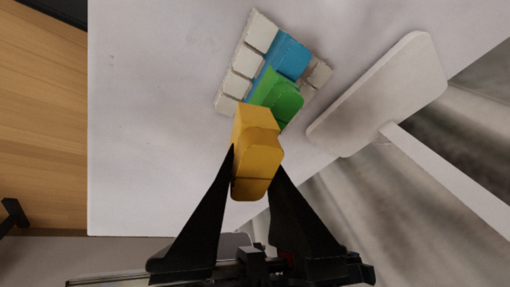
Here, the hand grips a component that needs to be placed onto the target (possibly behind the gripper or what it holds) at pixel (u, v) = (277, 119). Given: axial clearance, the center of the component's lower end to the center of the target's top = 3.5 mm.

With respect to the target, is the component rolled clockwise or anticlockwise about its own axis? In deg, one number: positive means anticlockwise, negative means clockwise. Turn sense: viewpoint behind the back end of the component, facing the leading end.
14
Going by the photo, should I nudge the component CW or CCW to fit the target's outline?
Nudge it 14° CW.
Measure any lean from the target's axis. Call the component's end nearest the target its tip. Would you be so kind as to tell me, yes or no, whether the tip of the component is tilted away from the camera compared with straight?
Yes
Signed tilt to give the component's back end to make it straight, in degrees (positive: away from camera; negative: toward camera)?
+6°
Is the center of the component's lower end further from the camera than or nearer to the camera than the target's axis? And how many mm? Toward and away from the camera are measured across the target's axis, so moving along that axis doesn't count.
Further, 1.2 mm
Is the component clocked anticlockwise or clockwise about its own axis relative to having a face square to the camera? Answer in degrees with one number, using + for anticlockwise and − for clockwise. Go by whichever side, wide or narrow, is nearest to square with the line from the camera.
-22
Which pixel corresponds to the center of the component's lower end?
(246, 133)
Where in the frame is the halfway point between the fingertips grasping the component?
(250, 145)
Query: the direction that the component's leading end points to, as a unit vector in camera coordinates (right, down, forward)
[-0.15, -0.62, 0.77]
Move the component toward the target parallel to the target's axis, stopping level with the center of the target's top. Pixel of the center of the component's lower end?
(246, 130)
